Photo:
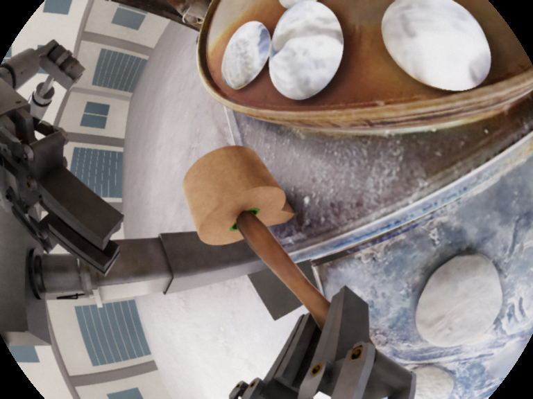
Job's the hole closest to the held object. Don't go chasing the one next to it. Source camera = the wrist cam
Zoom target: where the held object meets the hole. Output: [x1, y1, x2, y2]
[180, 120, 350, 290]
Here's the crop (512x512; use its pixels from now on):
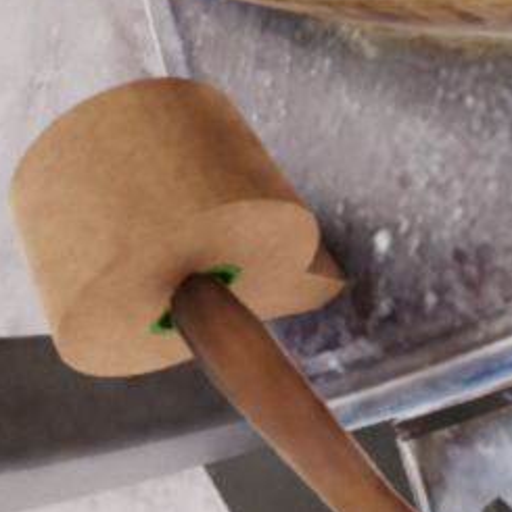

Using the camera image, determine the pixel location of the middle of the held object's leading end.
(181, 284)

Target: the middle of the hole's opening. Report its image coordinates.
(194, 301)

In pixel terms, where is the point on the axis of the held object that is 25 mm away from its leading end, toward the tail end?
(243, 360)

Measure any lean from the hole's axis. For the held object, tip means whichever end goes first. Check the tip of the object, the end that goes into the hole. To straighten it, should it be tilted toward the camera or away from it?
Away from it

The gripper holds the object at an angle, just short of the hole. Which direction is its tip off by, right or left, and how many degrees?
Left, 10 degrees

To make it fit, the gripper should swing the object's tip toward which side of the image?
Right

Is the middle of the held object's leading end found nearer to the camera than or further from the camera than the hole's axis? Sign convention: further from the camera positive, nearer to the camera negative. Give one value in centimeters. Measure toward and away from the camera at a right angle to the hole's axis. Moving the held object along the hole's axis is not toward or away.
-1.48

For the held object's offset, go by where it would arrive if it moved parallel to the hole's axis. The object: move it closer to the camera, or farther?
Farther
